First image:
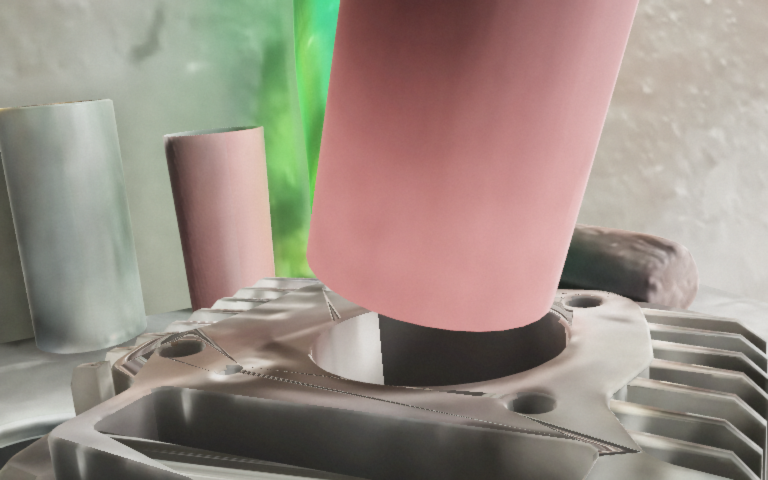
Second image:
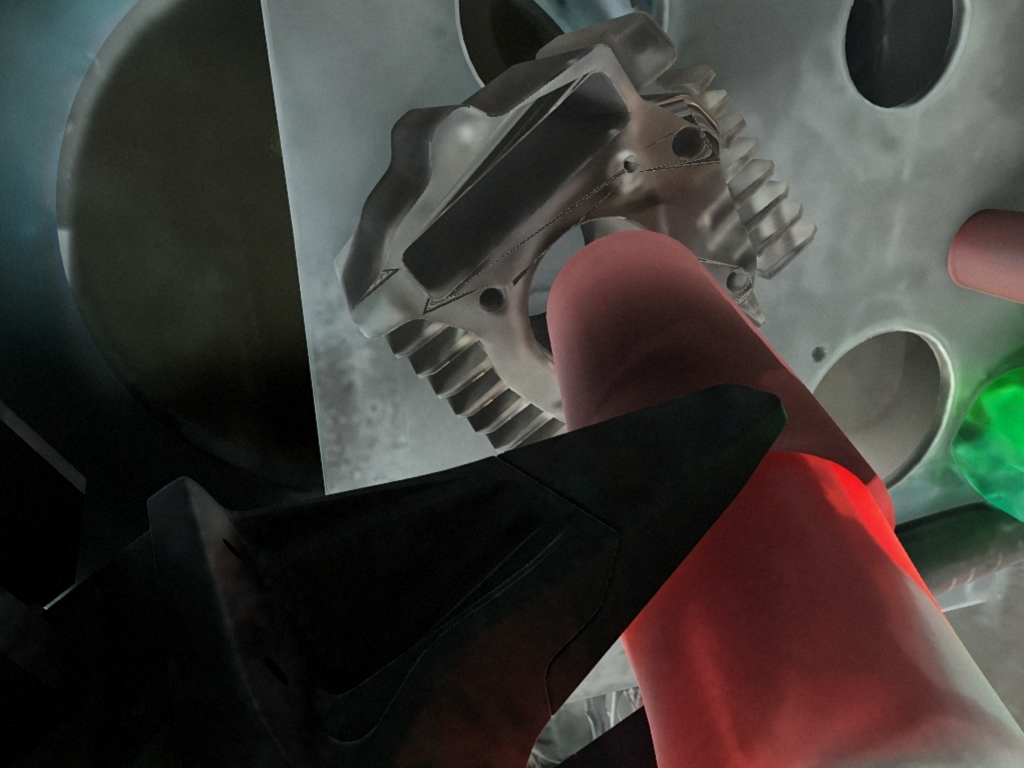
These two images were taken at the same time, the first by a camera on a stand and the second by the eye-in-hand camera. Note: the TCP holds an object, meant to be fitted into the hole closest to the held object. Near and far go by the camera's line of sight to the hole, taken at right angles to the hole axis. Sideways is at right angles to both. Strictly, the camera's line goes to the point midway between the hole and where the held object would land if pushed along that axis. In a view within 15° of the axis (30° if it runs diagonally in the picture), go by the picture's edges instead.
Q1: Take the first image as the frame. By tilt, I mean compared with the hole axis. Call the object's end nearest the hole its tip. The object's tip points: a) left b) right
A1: a

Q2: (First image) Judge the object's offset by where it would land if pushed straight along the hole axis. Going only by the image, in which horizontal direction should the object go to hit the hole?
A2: Rightward

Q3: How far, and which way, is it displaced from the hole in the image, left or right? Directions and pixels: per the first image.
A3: 0.6 mm left

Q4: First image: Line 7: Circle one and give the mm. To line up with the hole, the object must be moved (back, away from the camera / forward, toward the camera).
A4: Forward, toward the camera, 1.2 mm

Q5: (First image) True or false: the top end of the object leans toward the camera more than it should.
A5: True

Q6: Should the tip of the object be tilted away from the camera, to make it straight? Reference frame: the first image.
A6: No

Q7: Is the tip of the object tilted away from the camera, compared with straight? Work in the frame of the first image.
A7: Yes
